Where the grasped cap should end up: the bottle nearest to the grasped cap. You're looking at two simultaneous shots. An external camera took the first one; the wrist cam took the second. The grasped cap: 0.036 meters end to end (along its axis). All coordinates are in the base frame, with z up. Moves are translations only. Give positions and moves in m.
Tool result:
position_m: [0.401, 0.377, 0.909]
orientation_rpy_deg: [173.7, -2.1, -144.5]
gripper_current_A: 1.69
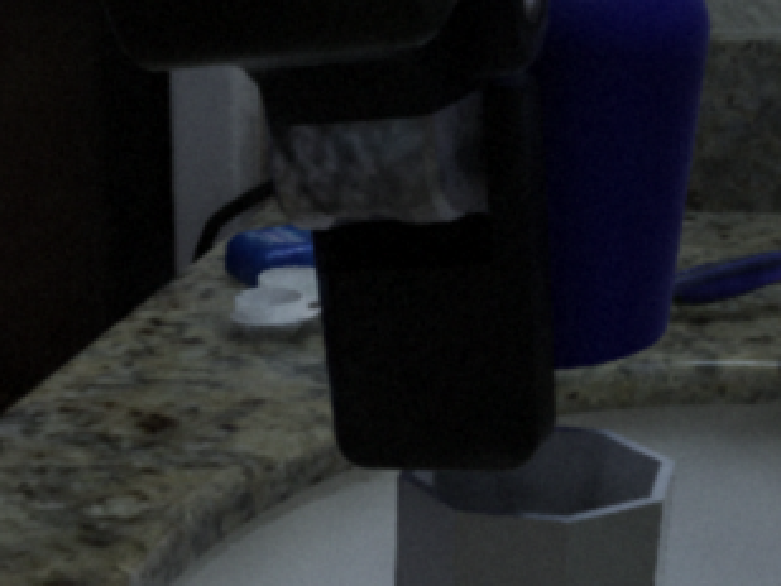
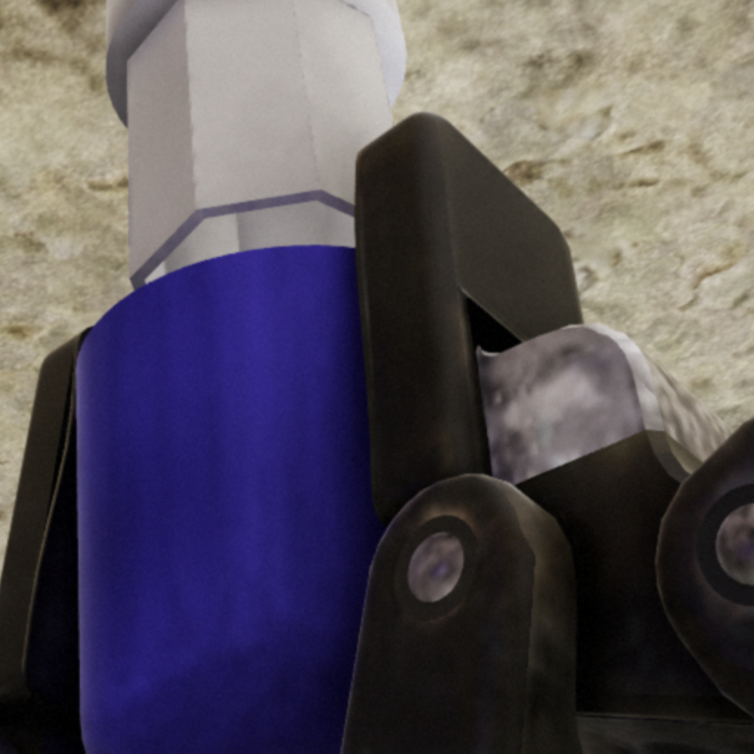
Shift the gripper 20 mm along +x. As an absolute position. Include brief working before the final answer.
Now at [0.401, 0.377, 0.909]
Move by [0.020, 0.000, 0.000]
x: 0.401 + 0.020 = 0.421
y: 0.377 + 0.000 = 0.377
z: 0.909 + 0.000 = 0.909
So: [0.421, 0.377, 0.909]
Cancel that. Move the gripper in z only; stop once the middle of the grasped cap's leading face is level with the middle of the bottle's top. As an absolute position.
[0.401, 0.377, 0.893]
